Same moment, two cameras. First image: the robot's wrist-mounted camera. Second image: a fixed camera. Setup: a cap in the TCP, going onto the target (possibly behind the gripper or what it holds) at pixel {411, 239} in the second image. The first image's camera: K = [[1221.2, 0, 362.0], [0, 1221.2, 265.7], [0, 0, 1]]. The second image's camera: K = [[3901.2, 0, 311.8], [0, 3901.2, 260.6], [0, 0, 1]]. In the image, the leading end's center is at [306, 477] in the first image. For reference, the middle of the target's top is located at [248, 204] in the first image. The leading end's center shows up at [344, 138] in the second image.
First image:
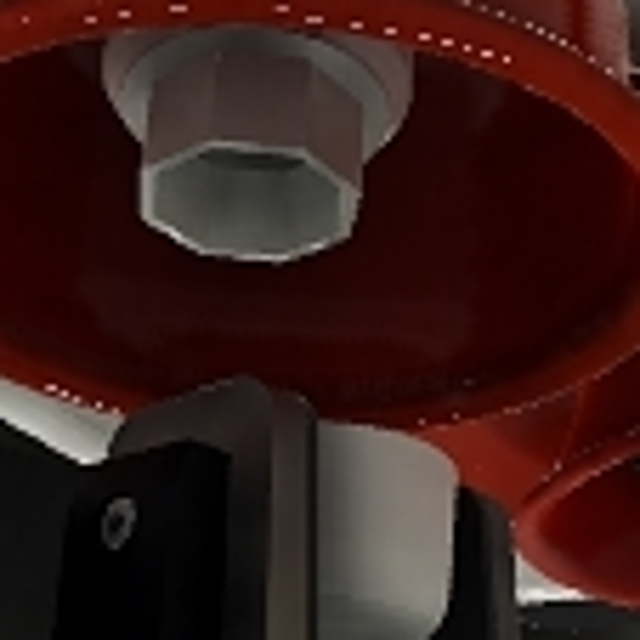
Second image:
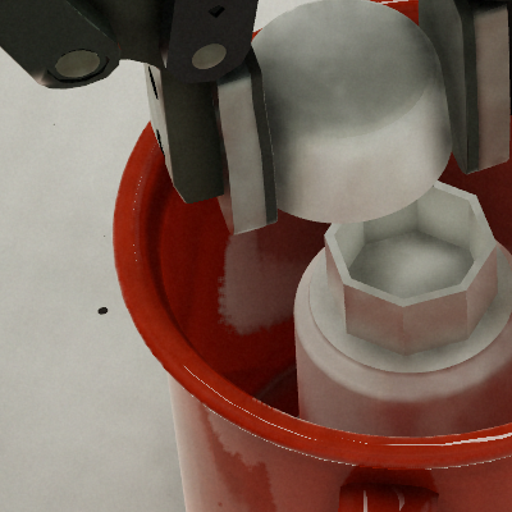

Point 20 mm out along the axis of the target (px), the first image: [235, 363]
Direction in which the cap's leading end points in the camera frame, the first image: [0.00, -0.87, 0.49]
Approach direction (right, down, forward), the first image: [0.02, -0.87, 0.49]
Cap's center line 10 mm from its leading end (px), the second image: [340, 93]
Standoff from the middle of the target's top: 30 mm
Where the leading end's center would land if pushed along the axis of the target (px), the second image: [351, 266]
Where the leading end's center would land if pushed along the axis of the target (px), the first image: [318, 237]
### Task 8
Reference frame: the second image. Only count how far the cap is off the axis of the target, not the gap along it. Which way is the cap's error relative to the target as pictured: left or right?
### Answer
Left
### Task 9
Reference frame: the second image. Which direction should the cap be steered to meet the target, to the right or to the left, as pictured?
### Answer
It should be steered to the right.
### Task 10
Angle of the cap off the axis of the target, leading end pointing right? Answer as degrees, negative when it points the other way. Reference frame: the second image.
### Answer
+1
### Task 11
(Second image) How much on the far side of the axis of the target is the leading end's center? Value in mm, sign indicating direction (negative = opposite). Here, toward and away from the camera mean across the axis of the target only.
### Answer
-5
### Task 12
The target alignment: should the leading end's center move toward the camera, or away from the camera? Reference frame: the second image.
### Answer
Away
